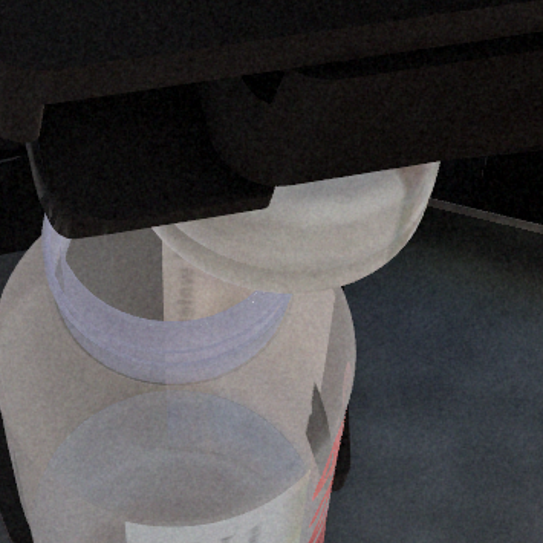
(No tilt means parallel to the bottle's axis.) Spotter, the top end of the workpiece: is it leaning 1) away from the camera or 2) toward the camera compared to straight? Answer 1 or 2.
1
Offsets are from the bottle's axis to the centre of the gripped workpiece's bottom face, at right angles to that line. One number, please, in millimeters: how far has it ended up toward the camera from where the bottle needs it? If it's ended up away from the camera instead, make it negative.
-5.4 mm
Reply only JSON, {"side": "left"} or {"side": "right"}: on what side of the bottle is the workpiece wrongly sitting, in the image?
{"side": "right"}
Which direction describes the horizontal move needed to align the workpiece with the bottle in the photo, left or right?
Left
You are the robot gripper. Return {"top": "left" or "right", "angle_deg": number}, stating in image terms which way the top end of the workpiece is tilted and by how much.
{"top": "right", "angle_deg": 6}
